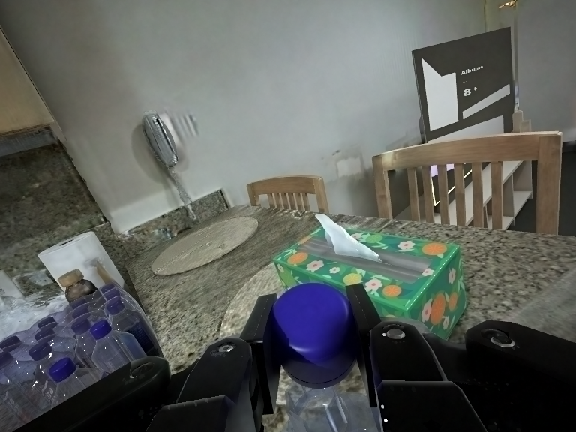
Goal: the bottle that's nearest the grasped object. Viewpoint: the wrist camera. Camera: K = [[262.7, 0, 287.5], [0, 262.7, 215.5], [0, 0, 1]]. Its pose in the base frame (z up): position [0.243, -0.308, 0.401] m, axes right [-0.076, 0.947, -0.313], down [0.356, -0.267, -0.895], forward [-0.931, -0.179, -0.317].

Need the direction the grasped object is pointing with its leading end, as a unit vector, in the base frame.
[-0.24, -0.15, -0.96]
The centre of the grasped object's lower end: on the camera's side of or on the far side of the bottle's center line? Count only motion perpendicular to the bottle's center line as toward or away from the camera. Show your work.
Leading end at (317, 345), bottle at (310, 393)
Gap along the axis ≈ 29.1 mm
Pushed straight on, it lands at (337, 398)
Its miss has a component of 16.3 px towards the camera
Scale that way ≈ 2.31 px/mm
Offset = 16.3 / 2.31 = 7.1 mm
Answer: camera's side
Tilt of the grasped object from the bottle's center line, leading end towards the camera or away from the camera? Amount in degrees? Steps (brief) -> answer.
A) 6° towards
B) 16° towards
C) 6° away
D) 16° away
If it were straight, the grasped object would be seen about 45° from end-on
It's seen about 29° from end-on
Its top leans 45 - 29 = 16° towards the camera, so its leading end points away from the camera
Answer: D
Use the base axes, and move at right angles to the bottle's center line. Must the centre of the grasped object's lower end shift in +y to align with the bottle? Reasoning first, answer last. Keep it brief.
Move right ≈ -9.6 mm, along [-0.32, 0.95, 0.00]
Move away from the camera ≈ 7.1 mm, along [-0.95, -0.32, 0.00]
y: -9.6 × 0.95 + 7.1 × -0.32 = -11.4 mm
Answer: no
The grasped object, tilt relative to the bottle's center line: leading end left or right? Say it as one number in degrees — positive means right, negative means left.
-4
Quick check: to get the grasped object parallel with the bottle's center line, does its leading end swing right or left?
right
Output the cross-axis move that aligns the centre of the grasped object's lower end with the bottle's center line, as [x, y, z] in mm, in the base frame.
[-3.6, -11.3, 0.0]
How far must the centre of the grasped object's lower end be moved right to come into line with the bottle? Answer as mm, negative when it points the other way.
-9.6
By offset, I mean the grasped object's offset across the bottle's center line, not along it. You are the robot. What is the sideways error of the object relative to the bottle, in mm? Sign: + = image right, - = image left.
+9.6 mm
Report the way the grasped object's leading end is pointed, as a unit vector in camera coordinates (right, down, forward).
[0.18, 0.81, 0.56]
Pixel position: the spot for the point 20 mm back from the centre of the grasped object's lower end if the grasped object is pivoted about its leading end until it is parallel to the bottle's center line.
(301, 303)
